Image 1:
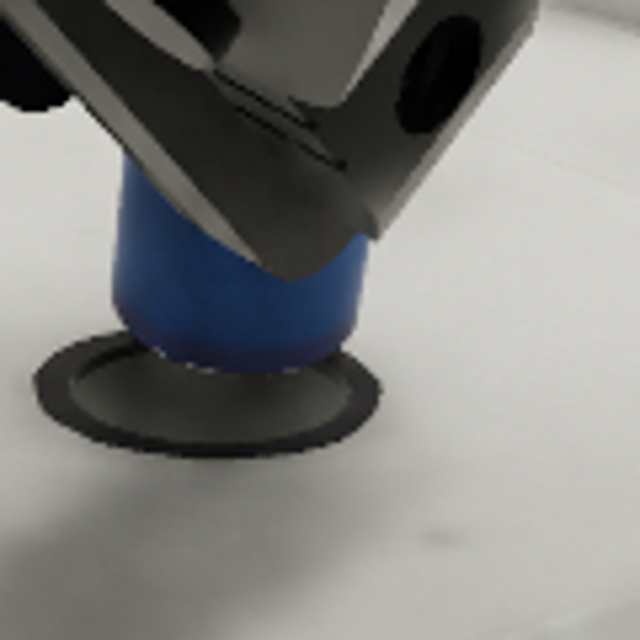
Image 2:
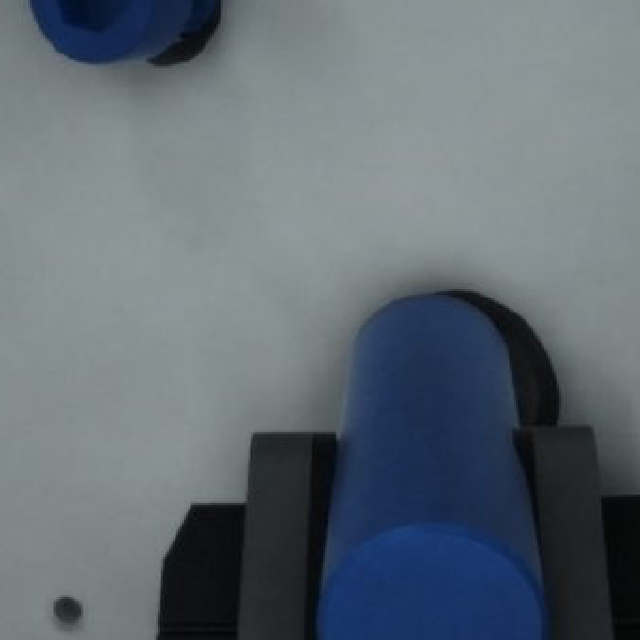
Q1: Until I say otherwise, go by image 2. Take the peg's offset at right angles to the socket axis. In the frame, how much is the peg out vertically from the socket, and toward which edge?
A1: 4 mm, toward the top edge

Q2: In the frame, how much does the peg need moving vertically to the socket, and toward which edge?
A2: 4 mm, toward the bottom edge

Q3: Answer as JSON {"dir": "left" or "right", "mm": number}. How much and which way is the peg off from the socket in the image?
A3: {"dir": "left", "mm": 2}

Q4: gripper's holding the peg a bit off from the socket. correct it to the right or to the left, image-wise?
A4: to the right

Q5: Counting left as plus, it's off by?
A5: 2 mm

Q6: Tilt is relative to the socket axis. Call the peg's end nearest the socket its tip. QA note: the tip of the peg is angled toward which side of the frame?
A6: Left

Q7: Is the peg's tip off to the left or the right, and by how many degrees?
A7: The left, 13°

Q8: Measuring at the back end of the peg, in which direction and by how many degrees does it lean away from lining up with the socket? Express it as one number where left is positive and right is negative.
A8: -13°

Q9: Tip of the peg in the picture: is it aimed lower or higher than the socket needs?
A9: higher

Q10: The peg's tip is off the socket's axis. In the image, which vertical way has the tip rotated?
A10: Up
